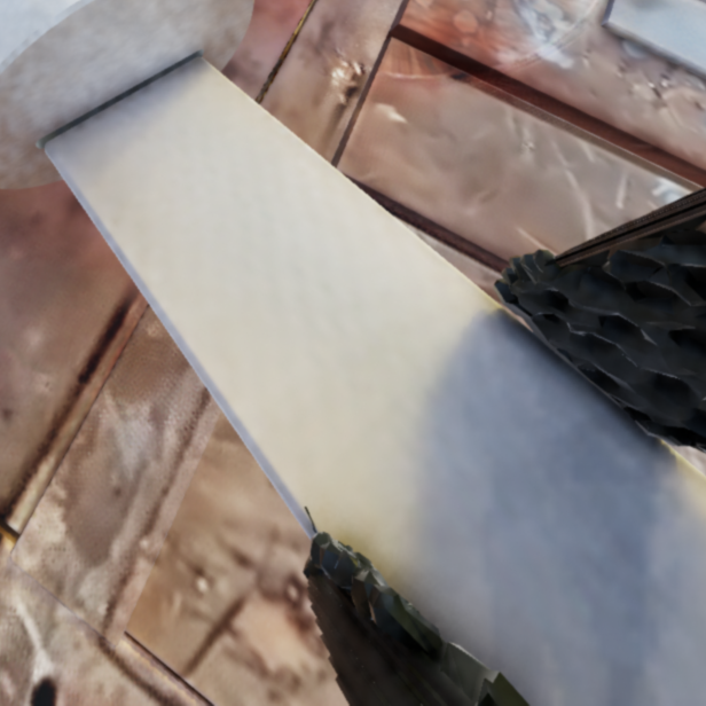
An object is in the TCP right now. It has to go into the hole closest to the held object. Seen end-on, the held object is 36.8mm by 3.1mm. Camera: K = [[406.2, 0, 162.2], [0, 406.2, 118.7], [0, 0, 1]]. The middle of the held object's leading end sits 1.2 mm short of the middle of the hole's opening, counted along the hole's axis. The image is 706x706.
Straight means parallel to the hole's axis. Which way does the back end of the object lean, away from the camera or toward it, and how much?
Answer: Toward the camera, 14 degrees.
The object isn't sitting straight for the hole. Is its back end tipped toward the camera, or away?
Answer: Toward
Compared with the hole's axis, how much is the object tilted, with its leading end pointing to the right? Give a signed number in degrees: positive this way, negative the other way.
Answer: -7
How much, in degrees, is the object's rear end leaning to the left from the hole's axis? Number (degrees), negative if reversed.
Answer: -7
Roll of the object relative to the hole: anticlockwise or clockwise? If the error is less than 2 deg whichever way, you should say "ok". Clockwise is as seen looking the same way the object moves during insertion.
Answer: clockwise
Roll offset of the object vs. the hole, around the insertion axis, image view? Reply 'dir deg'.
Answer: cw 5
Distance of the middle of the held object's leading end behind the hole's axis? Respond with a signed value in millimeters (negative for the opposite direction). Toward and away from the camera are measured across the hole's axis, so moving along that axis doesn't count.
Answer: -0.7
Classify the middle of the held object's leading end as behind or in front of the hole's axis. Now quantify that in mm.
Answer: 0.7 mm in front
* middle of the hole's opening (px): (125, 97)
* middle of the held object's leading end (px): (128, 100)
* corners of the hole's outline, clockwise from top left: (33, 142), (205, 46), (201, 58), (39, 150)
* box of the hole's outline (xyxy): [33, 46, 205, 150]
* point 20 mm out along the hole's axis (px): (182, 180)
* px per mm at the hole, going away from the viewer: 2.0
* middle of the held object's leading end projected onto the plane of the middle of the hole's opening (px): (125, 95)
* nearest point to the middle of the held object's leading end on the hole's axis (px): (128, 101)
